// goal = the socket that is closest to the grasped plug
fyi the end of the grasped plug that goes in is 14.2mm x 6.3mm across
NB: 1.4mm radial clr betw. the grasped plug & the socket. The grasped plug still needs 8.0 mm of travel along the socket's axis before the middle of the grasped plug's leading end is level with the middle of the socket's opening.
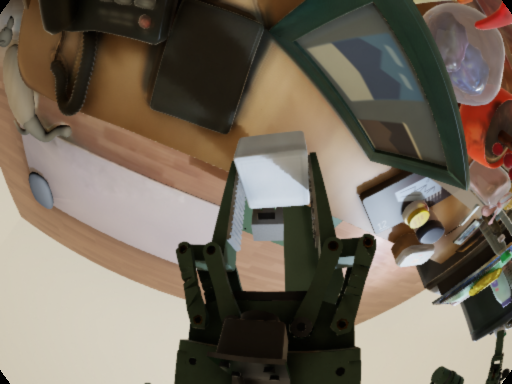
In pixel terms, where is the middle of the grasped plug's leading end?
(268, 208)
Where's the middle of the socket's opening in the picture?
(266, 215)
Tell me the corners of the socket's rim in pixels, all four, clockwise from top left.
(257, 212), (274, 212), (274, 219), (257, 219)
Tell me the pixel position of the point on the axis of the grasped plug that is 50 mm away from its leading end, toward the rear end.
(258, 166)
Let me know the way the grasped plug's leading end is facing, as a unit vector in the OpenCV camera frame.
[0.20, 0.71, 0.67]
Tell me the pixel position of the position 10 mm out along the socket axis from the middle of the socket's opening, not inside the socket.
(265, 208)
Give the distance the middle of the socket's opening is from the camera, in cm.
20.9 cm
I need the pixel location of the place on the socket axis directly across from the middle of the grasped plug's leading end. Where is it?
(265, 210)
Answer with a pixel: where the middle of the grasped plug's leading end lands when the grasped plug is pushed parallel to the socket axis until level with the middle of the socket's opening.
(268, 213)
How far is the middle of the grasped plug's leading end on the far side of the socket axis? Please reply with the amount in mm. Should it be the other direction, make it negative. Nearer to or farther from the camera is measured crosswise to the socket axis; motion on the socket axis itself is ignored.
+2.5
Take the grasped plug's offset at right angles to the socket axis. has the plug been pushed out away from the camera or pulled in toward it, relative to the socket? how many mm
pushed out away from the camera, 2.5 mm
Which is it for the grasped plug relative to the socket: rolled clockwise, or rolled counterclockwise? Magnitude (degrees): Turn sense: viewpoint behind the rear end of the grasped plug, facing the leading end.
Clockwise, 3°
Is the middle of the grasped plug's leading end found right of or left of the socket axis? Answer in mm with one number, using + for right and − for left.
+2.9
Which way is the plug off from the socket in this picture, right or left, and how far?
Right, 2.9 mm
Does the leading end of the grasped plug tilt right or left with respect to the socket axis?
Right
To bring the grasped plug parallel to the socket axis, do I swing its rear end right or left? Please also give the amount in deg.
Right, 7°
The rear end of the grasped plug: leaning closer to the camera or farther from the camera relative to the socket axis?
Closer
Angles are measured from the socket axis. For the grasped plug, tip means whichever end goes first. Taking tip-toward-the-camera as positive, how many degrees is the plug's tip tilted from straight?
-4 degrees
